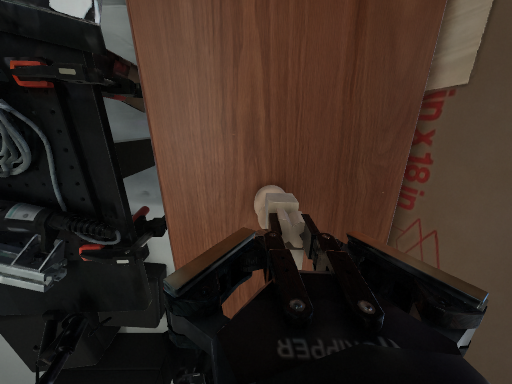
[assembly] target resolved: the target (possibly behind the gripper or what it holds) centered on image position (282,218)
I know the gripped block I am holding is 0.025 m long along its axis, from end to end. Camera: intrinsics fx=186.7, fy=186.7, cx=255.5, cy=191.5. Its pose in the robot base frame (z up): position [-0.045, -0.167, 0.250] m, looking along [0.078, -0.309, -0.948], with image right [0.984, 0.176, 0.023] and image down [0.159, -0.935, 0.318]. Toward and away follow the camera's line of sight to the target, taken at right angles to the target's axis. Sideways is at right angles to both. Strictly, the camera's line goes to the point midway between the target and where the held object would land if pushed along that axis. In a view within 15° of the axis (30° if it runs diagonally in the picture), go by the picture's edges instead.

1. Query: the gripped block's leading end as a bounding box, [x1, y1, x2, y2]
[271, 207, 301, 234]
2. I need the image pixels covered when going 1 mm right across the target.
1.0
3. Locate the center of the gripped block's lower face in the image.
[286, 221]
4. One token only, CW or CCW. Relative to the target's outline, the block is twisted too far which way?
CW
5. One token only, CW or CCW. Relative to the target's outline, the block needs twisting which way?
CCW
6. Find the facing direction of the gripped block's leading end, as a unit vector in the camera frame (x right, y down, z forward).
[0.02, -0.28, 0.96]
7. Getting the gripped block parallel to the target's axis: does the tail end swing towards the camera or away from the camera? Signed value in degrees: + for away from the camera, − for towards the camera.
3
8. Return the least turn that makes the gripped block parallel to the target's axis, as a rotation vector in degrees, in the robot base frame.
[2, 3, 0]
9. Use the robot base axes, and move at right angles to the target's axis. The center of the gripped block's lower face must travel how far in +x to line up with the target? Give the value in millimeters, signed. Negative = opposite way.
-2.9
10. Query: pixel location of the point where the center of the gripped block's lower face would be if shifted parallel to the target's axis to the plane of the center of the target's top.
[285, 218]
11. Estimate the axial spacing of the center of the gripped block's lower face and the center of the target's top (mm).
4.8 mm
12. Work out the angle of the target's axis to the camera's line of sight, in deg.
28 deg
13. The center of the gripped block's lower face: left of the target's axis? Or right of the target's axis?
Right
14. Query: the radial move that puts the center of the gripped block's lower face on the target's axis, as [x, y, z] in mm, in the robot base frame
[-2.9, -0.7, 0.0]
